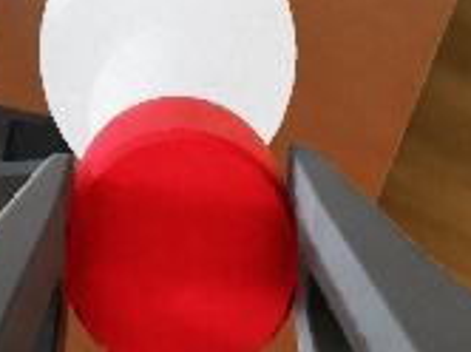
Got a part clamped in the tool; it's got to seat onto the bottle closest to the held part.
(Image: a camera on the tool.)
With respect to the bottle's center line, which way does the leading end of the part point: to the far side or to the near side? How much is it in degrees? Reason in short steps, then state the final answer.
Leading end at (177, 204)
10 mm back along its center line: (180, 237)
If it were straight, that would be at (178, 238)
The difference has a component of 1.3 px to the near side
At about 7.85 px/mm, that's 1.3 / 7.85 = 0.2 mm
Its back end leans asin(0.2 / 10) = 1° that way, so its leading end points to the far side
Answer: Far side, 1 deg
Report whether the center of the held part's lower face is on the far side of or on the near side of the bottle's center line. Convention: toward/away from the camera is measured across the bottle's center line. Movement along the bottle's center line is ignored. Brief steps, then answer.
Leading end at (177, 204), bottle at (165, 165)
Gap along the axis ≈ 24.3 mm
Pushed straight on, it lands at (176, 143)
Its miss has a component of 21.6 px to the near side
Scale that way ≈ 5.82 px/mm
Offset = 21.6 / 5.82 = 3.7 mm
Answer: Near side
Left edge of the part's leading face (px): (71, 203)
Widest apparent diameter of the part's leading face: 223 px
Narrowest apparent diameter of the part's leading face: 212 px
